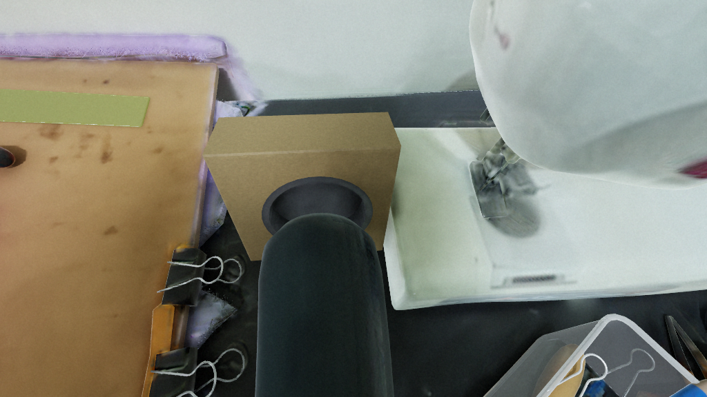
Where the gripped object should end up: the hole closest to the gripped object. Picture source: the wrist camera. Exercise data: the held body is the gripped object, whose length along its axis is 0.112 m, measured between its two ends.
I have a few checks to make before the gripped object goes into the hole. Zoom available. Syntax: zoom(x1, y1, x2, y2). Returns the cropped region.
zoom(110, 37, 470, 397)
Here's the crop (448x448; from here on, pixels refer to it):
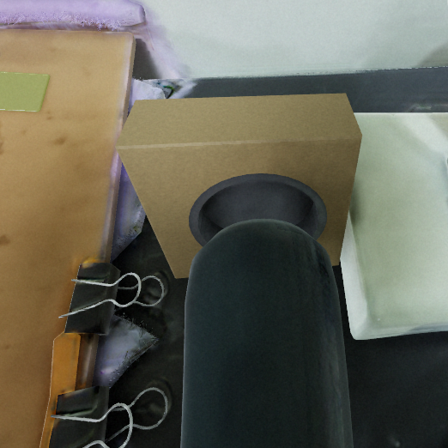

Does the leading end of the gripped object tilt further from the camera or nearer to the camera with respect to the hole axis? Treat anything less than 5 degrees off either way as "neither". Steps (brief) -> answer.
Leading end at (261,250)
50 mm back along its center line: (264,392)
If it were straight, that would be at (266,391)
The difference has a component of 0.2 px further from the camera
At about 1.03 px/mm, that's 0.2 / 1.03 = 0.2 mm
Its tail end leans asin(0.2 / 50) = 0° that way
Answer: neither

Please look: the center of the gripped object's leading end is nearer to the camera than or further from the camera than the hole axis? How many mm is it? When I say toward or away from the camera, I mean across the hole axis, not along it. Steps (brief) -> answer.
Leading end at (261,250), hole at (259,224)
Gap along the axis ≈ 19.0 mm
Pushed straight in, it lands at (260,214)
Its miss has a component of 9.5 px nearer to the camera
Scale that way ≈ 1.51 px/mm
Offset = 9.5 / 1.51 = 6.3 mm
Answer: Nearer, 6.3 mm
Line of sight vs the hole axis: 50 degrees
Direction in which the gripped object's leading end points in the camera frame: [-0.10, -0.72, 0.69]
